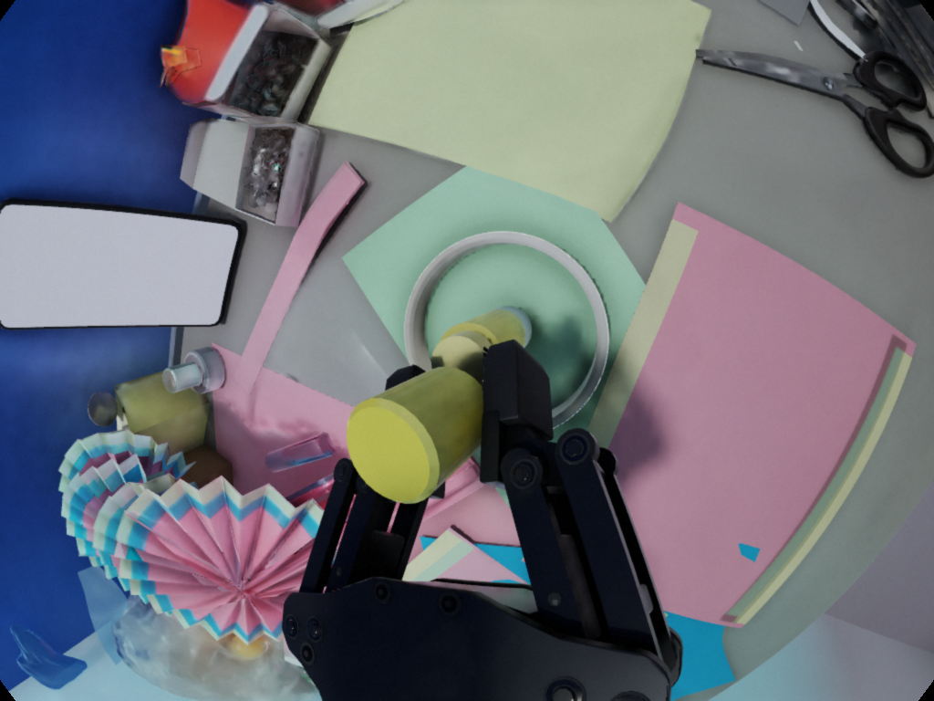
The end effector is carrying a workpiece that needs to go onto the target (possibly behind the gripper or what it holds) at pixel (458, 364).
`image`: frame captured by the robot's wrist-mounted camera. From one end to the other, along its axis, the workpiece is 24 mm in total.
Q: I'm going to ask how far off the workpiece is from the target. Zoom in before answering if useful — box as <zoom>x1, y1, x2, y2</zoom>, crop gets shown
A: <zoom>350, 290, 570, 510</zoom>
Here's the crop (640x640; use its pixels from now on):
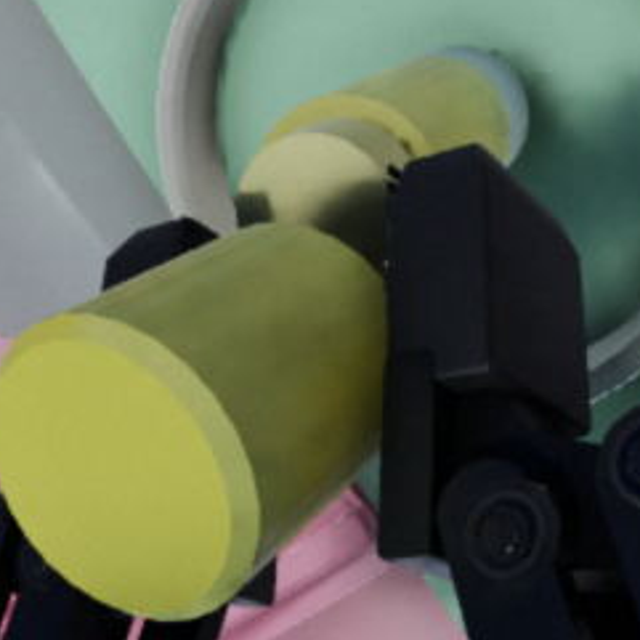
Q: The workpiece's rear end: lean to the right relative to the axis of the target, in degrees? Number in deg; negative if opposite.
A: -9
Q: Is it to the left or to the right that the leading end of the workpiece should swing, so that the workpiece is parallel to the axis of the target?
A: left
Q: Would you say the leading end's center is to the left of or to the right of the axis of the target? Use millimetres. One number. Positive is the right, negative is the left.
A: 5.8
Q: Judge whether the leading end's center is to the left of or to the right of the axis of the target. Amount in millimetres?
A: right, 5.8 mm
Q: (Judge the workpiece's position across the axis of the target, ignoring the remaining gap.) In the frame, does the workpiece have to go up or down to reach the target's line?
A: It has to go up in the frame.
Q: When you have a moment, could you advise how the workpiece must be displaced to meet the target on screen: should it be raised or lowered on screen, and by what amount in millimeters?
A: Raised, 5.0 mm
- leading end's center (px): (292,352)
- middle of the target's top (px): (314,217)
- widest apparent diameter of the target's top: 172 px
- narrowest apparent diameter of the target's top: 155 px
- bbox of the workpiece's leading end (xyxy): [181, 222, 415, 474]
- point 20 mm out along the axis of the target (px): (230,276)
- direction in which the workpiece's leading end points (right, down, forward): [0.45, -0.20, 0.87]
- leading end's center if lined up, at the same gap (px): (220,283)
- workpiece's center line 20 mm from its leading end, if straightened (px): (180,461)
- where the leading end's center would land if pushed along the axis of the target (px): (373,273)
